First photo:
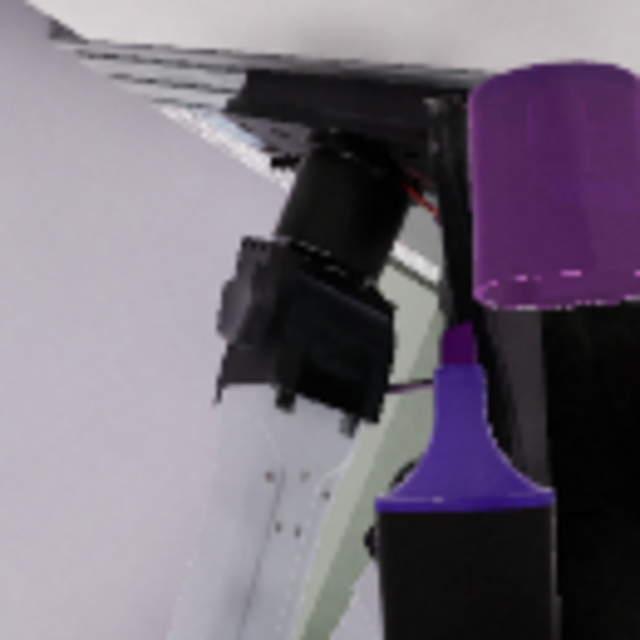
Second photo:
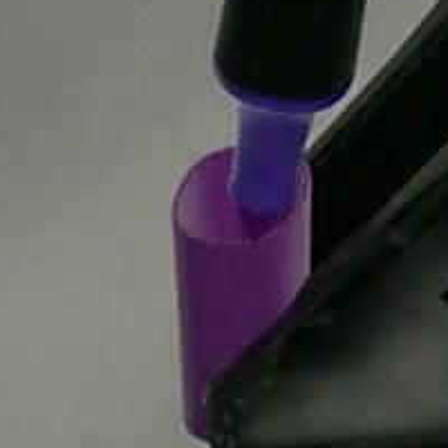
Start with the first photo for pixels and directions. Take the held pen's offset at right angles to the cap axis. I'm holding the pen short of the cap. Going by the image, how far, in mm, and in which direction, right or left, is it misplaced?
17 mm, left
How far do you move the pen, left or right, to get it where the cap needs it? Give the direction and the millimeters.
17 mm right
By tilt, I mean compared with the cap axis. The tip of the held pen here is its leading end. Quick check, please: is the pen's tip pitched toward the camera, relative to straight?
Yes
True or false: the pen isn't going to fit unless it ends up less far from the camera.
True
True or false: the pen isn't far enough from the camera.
False
